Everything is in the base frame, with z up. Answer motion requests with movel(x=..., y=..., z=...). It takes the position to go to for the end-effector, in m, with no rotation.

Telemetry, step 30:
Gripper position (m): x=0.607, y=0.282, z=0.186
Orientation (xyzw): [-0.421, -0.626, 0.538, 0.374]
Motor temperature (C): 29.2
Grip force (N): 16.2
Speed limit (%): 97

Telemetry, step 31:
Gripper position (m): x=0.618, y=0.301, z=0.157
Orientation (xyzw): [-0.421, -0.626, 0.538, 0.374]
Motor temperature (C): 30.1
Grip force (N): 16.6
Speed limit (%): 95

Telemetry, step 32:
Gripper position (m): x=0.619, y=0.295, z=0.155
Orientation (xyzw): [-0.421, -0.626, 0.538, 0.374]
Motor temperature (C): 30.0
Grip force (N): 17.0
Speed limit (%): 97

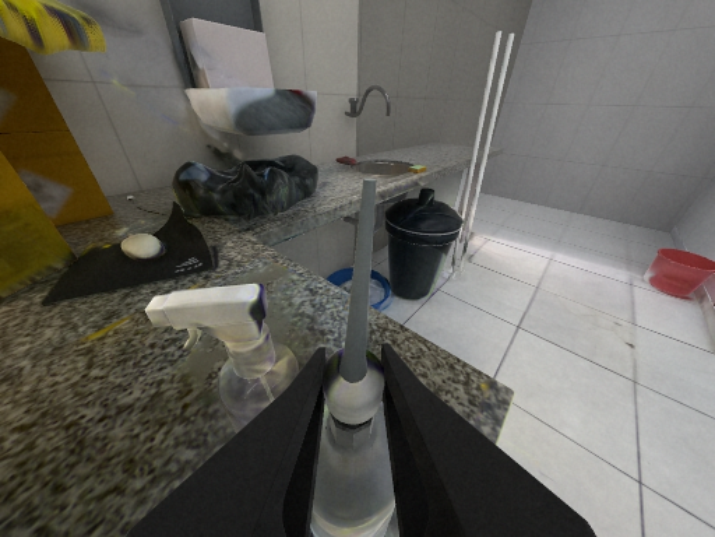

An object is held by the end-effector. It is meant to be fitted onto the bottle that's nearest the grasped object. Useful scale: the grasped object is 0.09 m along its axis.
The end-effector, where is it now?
x=0.619, y=0.295, z=0.155
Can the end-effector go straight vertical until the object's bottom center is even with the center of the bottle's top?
movel(x=0.619, y=0.295, z=0.151)
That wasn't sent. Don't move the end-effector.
movel(x=0.619, y=0.295, z=0.155)
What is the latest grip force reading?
17.0 N
